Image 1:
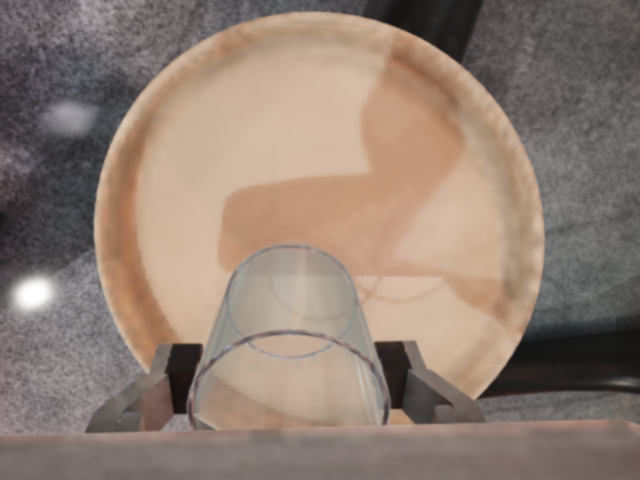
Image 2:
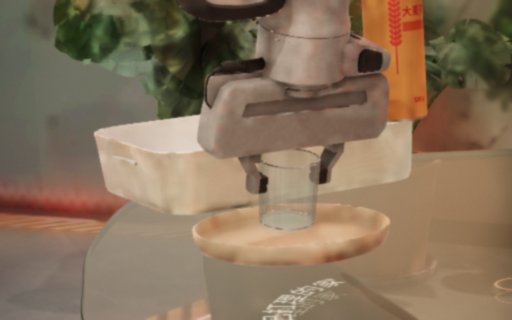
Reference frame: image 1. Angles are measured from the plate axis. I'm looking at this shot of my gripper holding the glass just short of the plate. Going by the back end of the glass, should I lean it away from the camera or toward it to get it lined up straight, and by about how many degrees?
Toward the camera, 10°
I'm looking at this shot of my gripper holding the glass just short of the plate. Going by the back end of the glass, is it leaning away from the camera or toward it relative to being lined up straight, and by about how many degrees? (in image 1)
Away from the camera, 10°
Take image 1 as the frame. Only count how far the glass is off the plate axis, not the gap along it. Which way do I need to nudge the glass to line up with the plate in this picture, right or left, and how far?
Right, 15.7 mm
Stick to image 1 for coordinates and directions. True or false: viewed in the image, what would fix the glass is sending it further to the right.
True
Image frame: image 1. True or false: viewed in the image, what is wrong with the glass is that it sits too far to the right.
False
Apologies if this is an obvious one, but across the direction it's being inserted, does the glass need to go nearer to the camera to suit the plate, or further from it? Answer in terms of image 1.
nearer
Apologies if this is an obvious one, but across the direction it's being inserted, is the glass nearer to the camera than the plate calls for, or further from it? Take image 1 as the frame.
further
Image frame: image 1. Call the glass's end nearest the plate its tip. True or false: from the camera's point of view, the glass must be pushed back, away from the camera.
False
